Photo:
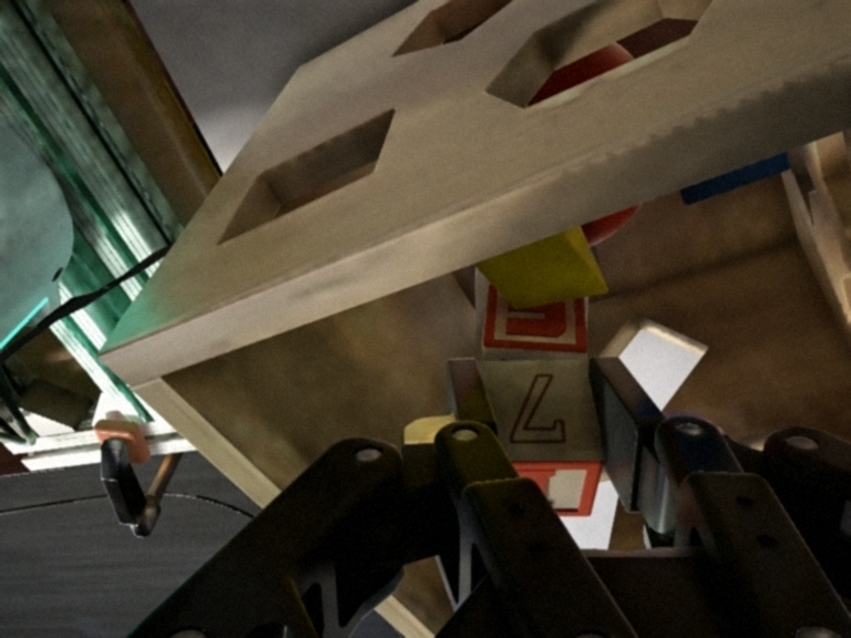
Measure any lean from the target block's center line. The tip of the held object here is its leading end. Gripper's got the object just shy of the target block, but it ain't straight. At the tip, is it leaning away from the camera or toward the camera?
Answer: Toward
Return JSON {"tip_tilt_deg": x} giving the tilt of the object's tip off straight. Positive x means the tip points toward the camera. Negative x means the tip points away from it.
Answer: {"tip_tilt_deg": 9}
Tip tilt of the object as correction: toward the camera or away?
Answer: As correction, the tip should be tilted 9° away from the camera.
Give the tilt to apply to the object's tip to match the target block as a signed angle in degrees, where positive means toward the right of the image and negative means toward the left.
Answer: +5°
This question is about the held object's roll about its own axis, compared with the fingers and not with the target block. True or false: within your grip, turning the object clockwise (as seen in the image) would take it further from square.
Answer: False
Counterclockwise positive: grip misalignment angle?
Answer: +5°
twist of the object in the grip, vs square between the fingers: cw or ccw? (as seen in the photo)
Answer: ccw
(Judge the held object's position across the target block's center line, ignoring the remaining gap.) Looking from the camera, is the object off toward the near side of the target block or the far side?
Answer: Near side
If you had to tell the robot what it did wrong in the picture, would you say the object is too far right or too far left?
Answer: I'd say it's too far left.
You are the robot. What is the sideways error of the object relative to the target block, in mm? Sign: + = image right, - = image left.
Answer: -0.6 mm
